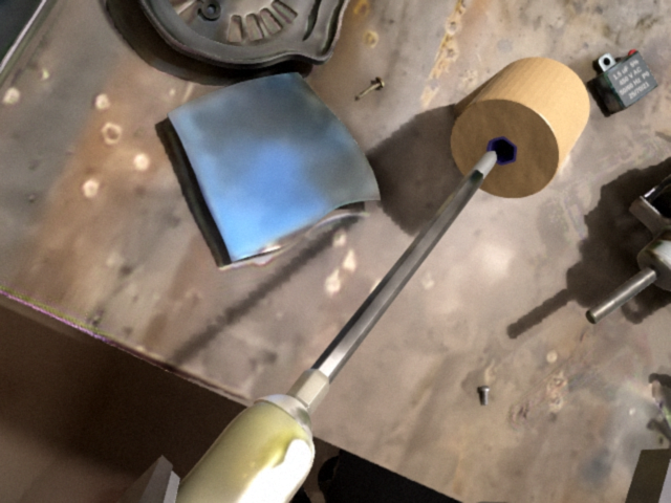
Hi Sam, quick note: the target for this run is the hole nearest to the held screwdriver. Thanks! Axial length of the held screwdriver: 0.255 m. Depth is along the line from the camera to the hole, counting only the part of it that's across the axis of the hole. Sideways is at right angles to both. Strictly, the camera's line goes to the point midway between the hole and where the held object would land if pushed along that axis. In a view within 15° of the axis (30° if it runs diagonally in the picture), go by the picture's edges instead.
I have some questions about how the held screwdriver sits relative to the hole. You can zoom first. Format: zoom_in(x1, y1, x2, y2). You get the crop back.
zoom_in(420, 90, 530, 200)
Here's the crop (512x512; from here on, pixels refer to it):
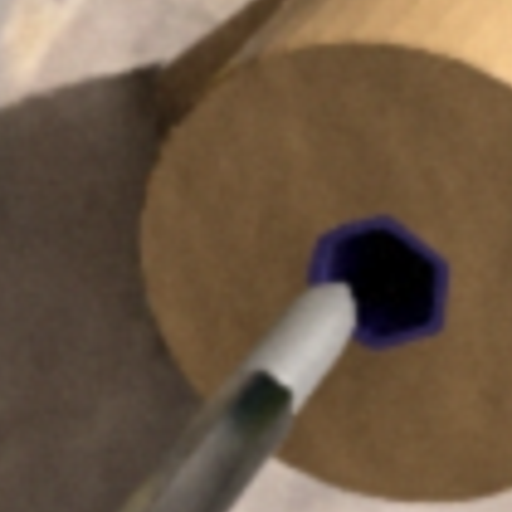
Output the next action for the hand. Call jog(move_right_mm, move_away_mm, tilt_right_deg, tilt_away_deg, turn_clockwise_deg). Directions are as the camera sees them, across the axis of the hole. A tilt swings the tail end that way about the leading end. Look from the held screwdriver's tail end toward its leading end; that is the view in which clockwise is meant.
jog(2.3, 2.6, 0, 1, 0)
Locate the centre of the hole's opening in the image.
x=379, y=284
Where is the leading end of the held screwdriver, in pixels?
x=344, y=289
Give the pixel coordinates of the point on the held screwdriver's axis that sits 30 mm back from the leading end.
x=211, y=458
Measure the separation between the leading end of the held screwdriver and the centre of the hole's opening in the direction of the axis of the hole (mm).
8 mm
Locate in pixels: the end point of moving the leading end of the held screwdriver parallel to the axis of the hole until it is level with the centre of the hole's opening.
x=374, y=250
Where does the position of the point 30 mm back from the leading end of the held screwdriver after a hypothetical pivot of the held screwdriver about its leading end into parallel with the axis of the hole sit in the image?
x=209, y=461
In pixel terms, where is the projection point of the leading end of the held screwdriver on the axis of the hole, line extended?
x=349, y=323
